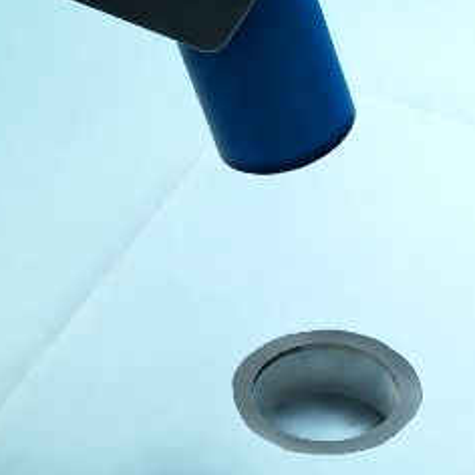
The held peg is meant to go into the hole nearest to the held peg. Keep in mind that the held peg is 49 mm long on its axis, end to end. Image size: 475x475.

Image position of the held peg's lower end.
[287, 132]
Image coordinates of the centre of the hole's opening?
[325, 391]
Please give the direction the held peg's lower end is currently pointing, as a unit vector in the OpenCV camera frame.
[0.23, 0.73, 0.65]
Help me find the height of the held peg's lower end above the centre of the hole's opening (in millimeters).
37.7 mm
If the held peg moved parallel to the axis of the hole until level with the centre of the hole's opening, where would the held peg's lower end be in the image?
[286, 388]
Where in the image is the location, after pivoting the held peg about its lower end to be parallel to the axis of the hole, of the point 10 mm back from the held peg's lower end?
[288, 58]
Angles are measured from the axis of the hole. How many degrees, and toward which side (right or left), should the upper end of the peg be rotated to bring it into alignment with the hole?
16.7° to the right
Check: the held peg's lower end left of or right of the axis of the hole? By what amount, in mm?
left, 4.6 mm
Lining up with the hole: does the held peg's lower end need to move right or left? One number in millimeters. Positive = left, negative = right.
-4.6
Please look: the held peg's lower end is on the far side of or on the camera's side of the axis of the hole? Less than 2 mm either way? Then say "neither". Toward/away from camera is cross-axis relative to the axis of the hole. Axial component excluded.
neither
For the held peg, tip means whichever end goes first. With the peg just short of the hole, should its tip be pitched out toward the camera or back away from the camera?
Back away from the camera
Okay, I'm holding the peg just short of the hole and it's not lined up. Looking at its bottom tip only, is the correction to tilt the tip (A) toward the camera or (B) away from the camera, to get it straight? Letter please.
B
